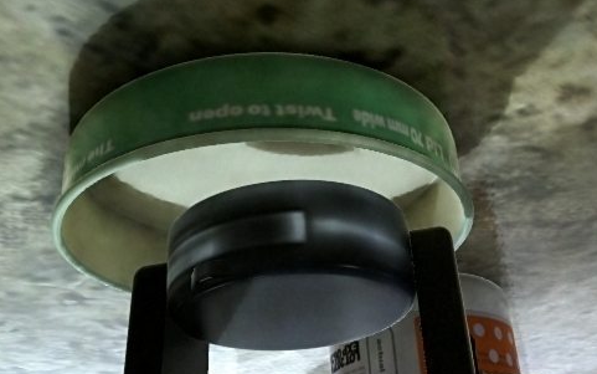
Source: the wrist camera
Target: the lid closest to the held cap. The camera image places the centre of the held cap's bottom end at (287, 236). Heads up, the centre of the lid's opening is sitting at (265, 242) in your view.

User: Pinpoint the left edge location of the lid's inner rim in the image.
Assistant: (66, 251)

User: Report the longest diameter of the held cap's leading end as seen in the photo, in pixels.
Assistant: 240 px

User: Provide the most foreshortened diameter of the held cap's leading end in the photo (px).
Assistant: 102 px

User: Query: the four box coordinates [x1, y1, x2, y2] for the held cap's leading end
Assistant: [167, 177, 407, 281]

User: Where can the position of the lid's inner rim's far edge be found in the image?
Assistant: (269, 306)

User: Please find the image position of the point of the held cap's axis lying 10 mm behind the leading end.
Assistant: (291, 291)

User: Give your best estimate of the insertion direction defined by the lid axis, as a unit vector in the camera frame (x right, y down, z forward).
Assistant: [-0.05, -0.89, 0.45]

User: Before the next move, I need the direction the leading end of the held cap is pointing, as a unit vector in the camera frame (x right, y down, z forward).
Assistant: [-0.06, -0.88, 0.47]

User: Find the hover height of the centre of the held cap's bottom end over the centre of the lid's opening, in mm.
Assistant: 2.2 mm

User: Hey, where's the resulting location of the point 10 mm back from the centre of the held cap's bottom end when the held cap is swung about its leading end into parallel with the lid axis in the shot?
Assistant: (290, 292)

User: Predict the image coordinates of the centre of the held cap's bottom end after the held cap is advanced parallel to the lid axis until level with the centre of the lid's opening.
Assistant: (287, 224)

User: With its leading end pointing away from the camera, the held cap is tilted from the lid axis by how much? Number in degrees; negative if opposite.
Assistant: 1

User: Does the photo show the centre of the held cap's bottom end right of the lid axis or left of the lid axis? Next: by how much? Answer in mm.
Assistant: Right, 4.0 mm

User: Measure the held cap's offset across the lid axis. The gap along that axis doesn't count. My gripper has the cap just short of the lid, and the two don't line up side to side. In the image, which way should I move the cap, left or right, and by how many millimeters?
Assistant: Left, 4.0 mm

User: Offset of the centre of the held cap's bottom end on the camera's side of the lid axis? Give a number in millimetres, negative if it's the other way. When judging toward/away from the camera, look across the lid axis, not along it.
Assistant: 7.5

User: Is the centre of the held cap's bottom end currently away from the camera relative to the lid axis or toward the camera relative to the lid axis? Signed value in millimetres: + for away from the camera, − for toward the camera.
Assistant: -7.5
